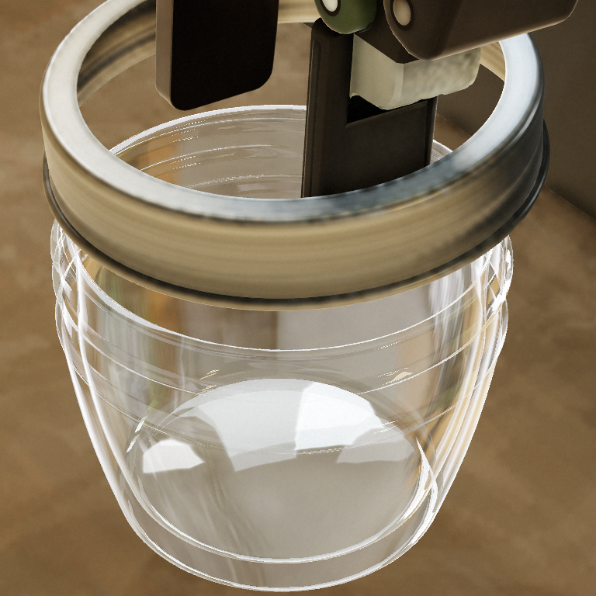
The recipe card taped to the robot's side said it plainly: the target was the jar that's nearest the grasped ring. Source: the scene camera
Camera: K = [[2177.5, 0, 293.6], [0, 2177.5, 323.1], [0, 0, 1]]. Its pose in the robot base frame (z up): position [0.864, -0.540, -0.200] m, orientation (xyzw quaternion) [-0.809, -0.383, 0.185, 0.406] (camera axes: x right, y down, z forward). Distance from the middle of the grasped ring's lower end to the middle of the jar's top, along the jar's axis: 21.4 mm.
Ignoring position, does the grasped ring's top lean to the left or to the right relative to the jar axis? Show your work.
Lower end at (295, 153)
10 mm back along its center line: (292, 105)
If it were straight, that would be at (296, 104)
The difference has a component of 3.7 px to the left
At about 5.83 px/mm, that's 3.7 / 5.83 = 0.6 mm
Its top leans asin(0.6 / 10) = 3° that way, so its lower end points to the right
=> left

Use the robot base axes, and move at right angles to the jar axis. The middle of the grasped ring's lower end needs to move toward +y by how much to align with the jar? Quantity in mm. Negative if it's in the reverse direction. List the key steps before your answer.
Move to the right ≈ -2.1 mm, along [0.64, 0.77, 0.00]
Move further from the camera ≈ 10.7 mm, along [-0.77, 0.64, 0.00]
y: -2.1 × 0.77 + 10.7 × 0.64 = 5.2 mm
=> 5.2

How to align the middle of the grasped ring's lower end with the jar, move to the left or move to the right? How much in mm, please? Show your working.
Lower end at (295, 153), jar at (282, 220)
Gap along the axis ≈ 21.4 mm
Pushed straight on, it lands at (294, 254)
Its miss has a component of 11.5 px to the right
Scale that way ≈ 5.49 px/mm
Offset = 11.5 / 5.49 = 2.1 mm
=> 2.1 mm left

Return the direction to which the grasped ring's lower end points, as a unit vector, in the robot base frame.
[0.01, 0.08, -1.00]

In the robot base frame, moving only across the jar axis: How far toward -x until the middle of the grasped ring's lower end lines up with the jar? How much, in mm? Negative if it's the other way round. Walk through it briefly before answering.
Move to the right ≈ -2.1 mm, along [0.64, 0.77, 0.00]
Move further from the camera ≈ 10.7 mm, along [-0.77, 0.64, 0.00]
x: -2.1 × 0.64 + 10.7 × -0.77 = -9.6 mm
=> 9.6

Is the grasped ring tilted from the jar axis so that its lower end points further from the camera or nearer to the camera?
further

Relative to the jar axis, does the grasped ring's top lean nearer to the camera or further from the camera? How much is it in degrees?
3 degrees nearer

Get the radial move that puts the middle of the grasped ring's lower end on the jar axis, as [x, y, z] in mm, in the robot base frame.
[-9.6, 5.3, 0.0]

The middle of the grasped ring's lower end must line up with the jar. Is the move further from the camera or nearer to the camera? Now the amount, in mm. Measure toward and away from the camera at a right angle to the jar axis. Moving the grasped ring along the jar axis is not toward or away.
10.7 mm further

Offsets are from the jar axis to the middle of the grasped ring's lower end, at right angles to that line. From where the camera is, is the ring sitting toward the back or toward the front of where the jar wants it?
front

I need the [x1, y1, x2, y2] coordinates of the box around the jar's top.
[56, 103, 505, 357]

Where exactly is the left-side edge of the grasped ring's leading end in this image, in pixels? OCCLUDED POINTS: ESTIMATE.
(43, 163)

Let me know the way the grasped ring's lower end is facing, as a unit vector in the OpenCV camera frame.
[0.05, 0.77, 0.64]

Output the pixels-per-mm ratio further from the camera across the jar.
3.1
